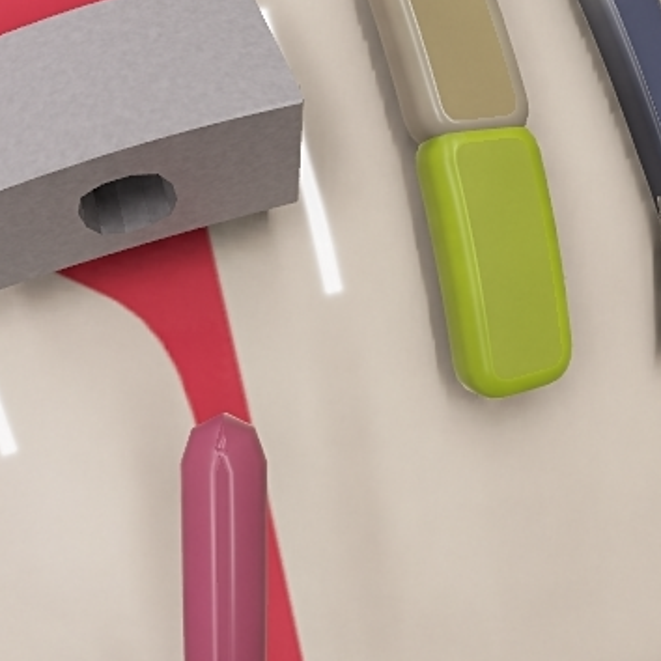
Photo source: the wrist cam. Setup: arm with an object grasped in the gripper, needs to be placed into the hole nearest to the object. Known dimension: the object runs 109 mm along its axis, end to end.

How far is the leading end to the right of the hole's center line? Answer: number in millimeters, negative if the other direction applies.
5.5
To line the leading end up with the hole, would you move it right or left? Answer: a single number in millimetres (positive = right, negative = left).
-5.5
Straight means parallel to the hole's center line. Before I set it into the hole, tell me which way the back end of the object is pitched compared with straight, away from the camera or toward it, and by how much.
Away from the camera by 13°
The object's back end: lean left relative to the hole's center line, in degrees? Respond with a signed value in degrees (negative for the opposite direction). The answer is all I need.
14
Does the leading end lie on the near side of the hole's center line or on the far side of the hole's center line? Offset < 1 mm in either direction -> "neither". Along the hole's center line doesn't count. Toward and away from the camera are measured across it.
Near side
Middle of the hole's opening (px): (128, 205)
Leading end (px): (223, 413)
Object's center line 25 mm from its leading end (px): (225, 621)
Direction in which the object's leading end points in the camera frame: [-0.01, -1.00, 0.04]
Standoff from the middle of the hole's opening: 38.0 mm
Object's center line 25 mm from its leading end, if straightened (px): (280, 625)
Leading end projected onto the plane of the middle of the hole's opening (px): (153, 151)
